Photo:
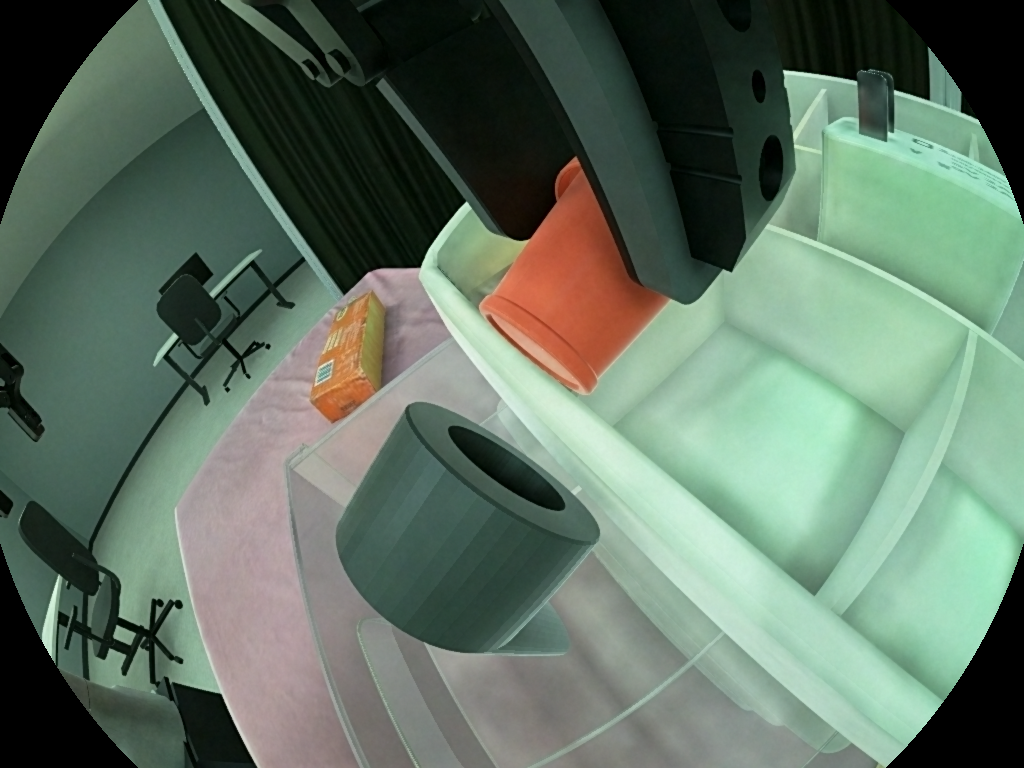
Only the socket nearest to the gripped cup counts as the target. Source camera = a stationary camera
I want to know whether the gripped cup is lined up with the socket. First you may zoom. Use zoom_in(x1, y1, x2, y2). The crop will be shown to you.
zoom_in(150, 0, 740, 590)
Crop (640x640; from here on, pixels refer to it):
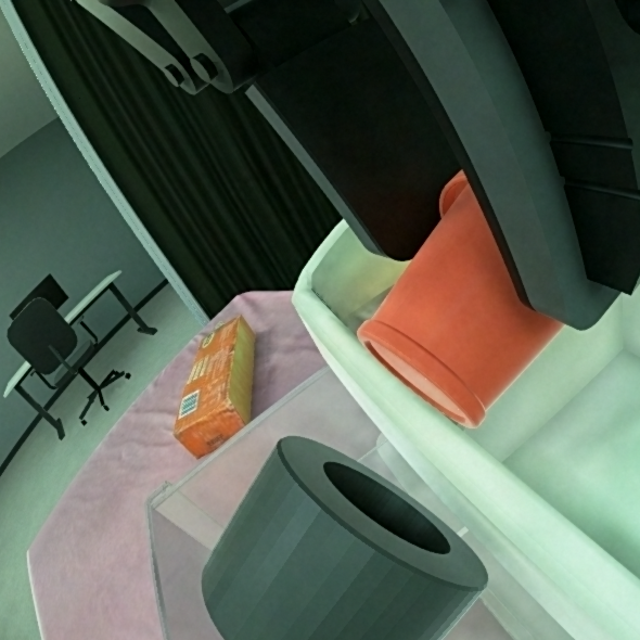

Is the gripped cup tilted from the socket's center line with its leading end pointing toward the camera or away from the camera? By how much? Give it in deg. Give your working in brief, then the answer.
If it were straight, the gripped cup would be seen about 94° from end-on
It's seen about 97° from end-on
Its back end leans 97 - 94 = 3° away from the camera, so its leading end points toward the camera
So: toward, 3 degrees

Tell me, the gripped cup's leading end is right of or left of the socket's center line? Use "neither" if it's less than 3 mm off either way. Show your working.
Leading end at (414, 382), socket at (388, 505)
Gap along the axis ≈ 19.6 mm
Pushed straight in, it lands at (335, 498)
Its miss has a component of 47.0 px left
Scale that way ≈ 6.28 px/mm
Offset = 47.0 / 6.28 = 7.5 mm
So: left

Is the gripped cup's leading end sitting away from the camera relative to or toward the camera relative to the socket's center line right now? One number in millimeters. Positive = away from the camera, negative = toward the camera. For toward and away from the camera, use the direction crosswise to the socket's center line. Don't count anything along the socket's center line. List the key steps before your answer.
Leading end at (414, 382), socket at (388, 505)
Gap along the axis ≈ 19.6 mm
Pushed straight in, it lands at (335, 498)
Its miss has a component of 23.4 px toward the camera
Scale that way ≈ 1.54 px/mm
Offset = 23.4 / 1.54 = 15.2 mm
So: -15.2

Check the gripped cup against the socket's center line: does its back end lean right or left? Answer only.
right

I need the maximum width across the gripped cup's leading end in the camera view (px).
155 px

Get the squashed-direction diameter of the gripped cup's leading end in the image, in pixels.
20 px

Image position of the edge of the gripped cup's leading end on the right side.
(474, 430)

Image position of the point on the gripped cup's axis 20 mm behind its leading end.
(498, 279)

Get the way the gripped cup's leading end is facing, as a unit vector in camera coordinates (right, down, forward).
[-0.63, 0.78, -0.03]
